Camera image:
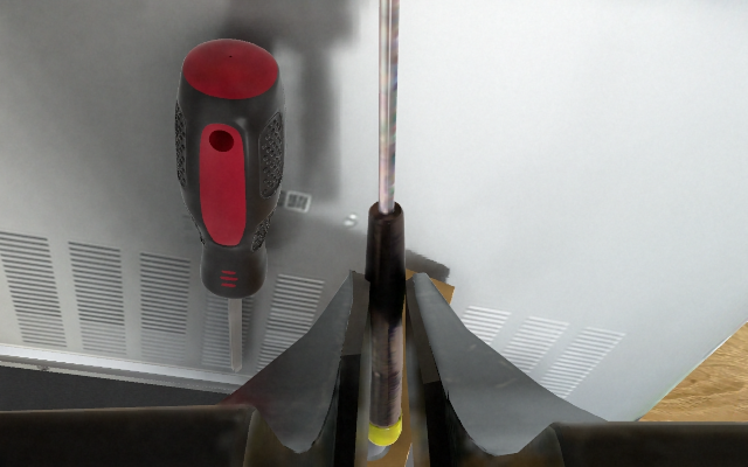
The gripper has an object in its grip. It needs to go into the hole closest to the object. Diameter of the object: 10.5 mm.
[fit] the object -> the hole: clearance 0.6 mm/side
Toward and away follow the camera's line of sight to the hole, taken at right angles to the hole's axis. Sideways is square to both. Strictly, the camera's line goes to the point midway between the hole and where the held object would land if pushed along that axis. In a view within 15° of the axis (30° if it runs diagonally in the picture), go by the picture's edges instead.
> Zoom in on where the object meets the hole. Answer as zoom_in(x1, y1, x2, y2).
zoom_in(310, 317, 460, 467)
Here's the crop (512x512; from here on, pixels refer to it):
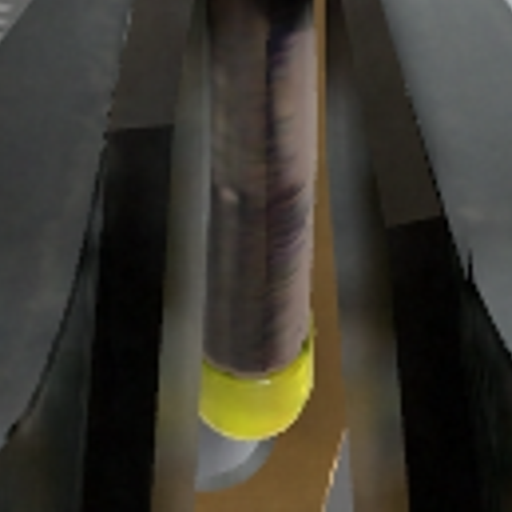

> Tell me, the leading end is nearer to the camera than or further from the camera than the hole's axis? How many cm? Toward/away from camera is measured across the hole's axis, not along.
0.12 cm nearer

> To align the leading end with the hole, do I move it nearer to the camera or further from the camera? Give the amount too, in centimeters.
0.12 cm further

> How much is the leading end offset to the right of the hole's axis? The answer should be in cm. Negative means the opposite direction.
0.32

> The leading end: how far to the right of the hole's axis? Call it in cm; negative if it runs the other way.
0.32

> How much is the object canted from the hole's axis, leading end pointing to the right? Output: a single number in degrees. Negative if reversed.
12

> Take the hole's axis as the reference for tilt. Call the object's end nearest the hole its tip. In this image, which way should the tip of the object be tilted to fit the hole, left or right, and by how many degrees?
Left, 12 degrees

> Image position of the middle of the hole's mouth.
(198, 410)

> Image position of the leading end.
(248, 391)

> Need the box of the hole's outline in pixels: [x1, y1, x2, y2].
[132, 347, 263, 475]

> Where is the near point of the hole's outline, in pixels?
(171, 468)

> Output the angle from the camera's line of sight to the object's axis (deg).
28

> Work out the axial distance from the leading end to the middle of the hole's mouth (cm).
0.91

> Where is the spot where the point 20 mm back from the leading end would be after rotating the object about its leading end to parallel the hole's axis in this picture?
(303, 273)

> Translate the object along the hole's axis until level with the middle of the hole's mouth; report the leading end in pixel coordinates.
(226, 439)

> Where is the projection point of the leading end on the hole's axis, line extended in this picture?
(219, 361)
